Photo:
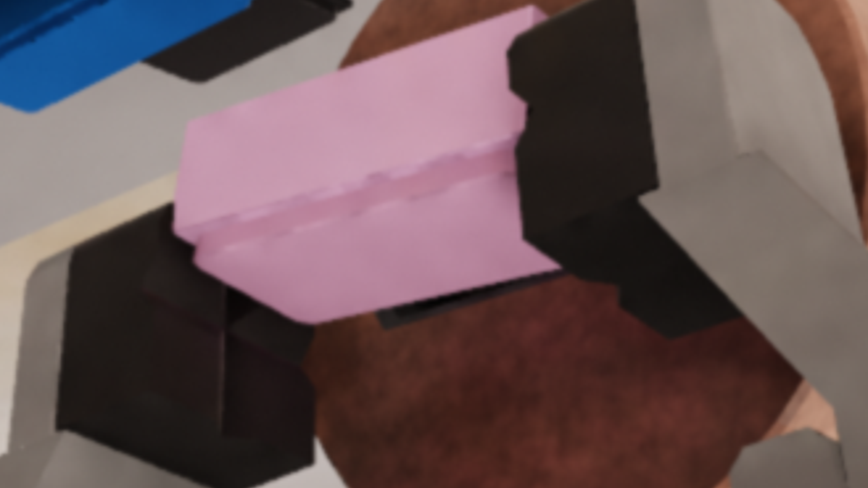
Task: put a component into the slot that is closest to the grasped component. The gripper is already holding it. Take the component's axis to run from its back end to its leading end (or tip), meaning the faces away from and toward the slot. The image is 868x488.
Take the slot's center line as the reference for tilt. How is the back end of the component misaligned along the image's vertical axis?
Tilted up

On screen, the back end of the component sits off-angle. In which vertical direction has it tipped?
Up

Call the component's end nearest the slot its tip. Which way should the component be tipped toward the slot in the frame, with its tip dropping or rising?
rising

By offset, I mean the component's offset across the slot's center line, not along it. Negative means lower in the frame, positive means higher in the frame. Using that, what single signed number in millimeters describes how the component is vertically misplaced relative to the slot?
-4.0 mm

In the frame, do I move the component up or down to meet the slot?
up

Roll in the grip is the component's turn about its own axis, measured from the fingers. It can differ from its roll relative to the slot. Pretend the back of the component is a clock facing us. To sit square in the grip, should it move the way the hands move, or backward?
It should move backward, 9°.

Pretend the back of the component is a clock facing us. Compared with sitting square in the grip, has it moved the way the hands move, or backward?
It has moved the way the hands move, 9°.

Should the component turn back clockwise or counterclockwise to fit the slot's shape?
counterclockwise

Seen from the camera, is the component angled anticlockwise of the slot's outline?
No

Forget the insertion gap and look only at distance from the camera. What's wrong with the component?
Too close to the camera.
